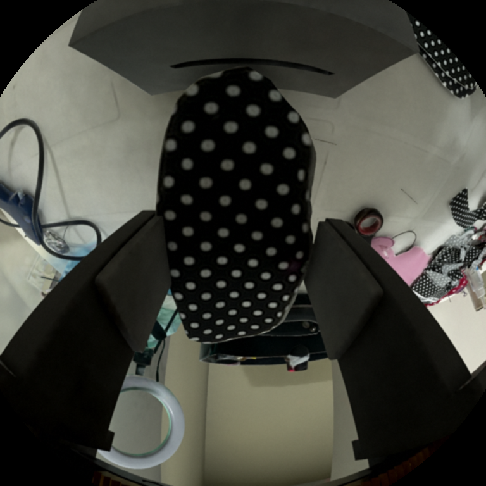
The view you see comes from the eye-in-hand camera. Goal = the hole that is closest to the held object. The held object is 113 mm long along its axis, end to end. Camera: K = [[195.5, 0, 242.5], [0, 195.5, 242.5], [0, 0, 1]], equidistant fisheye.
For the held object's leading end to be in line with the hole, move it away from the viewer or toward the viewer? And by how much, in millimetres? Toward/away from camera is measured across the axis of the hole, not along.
toward, 1.4 mm
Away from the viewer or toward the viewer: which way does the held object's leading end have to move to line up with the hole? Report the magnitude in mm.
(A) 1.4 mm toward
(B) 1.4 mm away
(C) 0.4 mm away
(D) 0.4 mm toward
A
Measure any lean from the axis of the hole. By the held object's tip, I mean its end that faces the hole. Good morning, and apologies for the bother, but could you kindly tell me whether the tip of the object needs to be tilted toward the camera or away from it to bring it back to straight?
Away
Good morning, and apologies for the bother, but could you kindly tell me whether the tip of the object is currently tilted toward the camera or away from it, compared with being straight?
Toward
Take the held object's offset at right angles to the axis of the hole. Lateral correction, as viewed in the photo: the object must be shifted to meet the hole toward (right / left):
Right
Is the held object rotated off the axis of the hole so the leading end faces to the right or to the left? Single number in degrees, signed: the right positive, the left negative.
1
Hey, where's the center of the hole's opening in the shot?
(253, 61)
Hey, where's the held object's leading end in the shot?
(239, 66)
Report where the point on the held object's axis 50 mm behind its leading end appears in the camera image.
(235, 228)
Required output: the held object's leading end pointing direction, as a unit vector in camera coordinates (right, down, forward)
[0.03, -0.88, -0.48]
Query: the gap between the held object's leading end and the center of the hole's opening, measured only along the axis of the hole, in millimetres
1.3 mm
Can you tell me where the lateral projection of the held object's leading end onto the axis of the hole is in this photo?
(253, 64)
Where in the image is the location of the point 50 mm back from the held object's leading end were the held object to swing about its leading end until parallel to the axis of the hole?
(236, 235)
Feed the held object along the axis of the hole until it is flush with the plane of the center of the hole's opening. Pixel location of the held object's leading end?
(239, 63)
